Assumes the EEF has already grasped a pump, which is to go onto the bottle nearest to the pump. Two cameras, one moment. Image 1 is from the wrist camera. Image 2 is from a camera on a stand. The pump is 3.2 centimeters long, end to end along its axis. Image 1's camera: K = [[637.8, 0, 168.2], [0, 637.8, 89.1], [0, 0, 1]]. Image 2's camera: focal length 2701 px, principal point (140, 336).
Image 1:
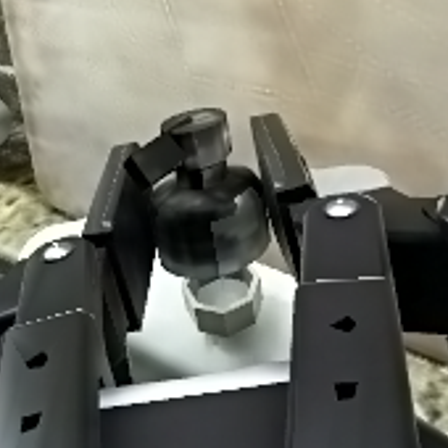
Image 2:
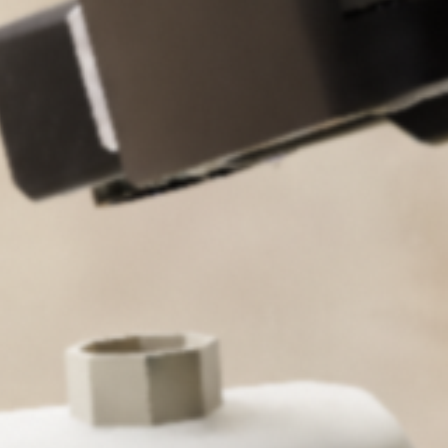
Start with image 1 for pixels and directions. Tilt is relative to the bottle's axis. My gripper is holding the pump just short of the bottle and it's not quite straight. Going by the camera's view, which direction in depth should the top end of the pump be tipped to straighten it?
Toward the camera
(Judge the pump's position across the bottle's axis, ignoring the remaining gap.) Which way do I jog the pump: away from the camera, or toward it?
away
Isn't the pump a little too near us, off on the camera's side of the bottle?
Yes
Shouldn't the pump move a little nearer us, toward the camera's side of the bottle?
No
